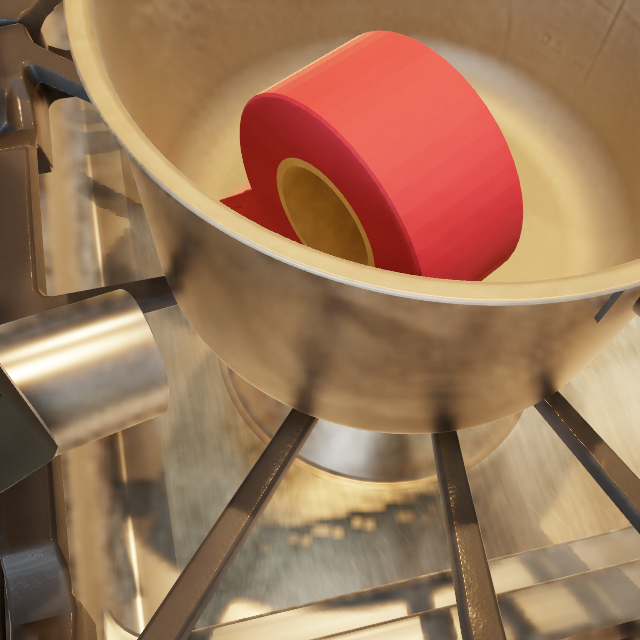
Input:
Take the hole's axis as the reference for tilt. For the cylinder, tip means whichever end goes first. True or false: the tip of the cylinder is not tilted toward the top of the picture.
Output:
True
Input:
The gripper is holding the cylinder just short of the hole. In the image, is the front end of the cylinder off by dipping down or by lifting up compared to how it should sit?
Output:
down
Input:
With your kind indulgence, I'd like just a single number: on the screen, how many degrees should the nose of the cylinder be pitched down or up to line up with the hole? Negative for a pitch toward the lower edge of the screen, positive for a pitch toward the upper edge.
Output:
+15°
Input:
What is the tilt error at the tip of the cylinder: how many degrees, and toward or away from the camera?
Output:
8° away from the camera
